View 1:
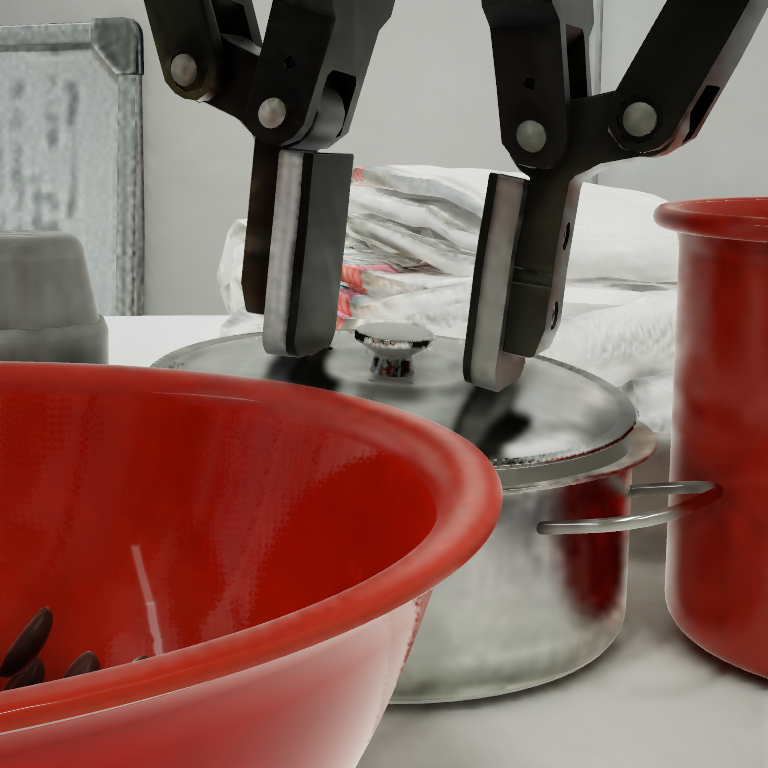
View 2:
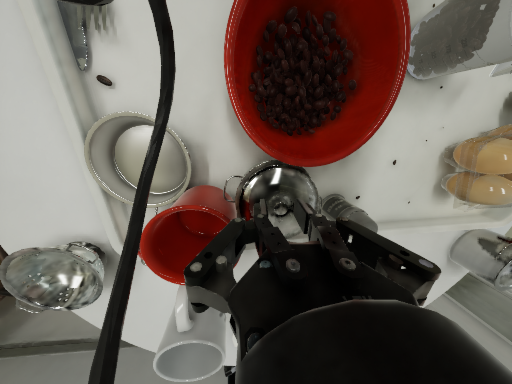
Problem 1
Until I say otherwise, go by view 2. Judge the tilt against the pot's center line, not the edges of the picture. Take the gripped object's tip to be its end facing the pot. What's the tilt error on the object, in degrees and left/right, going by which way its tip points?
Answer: 6° right
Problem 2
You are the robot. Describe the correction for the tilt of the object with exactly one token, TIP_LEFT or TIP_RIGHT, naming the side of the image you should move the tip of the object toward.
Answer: TIP_LEFT
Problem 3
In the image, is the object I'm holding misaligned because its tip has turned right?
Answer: Yes
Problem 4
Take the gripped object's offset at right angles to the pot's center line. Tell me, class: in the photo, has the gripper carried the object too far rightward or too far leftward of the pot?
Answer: It has carried it too far rightward.
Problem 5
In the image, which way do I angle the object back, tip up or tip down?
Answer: Tip up
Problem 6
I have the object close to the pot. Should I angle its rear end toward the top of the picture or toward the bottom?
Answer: Bottom
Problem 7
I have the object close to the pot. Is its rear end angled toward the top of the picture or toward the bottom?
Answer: Top
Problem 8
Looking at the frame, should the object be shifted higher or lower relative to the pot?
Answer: Higher
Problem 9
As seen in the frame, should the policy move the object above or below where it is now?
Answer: Above
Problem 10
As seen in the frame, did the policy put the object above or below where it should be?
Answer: Below
